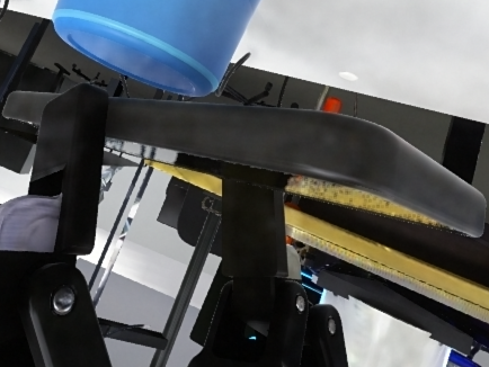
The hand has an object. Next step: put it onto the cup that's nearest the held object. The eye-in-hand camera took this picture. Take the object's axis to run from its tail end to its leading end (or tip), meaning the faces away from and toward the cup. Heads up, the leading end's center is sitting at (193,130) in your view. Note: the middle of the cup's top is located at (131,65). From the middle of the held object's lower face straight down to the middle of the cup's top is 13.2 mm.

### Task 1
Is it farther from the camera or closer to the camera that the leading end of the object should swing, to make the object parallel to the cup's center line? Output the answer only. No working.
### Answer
Closer
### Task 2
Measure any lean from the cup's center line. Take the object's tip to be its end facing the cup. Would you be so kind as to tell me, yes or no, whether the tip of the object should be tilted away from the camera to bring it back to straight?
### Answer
No
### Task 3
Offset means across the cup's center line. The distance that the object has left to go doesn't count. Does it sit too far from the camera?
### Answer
No.
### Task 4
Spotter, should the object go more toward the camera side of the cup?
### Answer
No
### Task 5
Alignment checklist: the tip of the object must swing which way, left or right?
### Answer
right
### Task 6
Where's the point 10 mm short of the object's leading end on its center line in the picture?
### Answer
(184,163)
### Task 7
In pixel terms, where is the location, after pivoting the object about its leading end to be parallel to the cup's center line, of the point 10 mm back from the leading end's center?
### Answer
(180,162)
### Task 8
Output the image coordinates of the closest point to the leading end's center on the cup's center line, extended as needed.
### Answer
(115,102)
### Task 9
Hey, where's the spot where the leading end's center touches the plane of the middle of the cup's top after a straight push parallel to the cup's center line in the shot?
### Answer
(209,89)
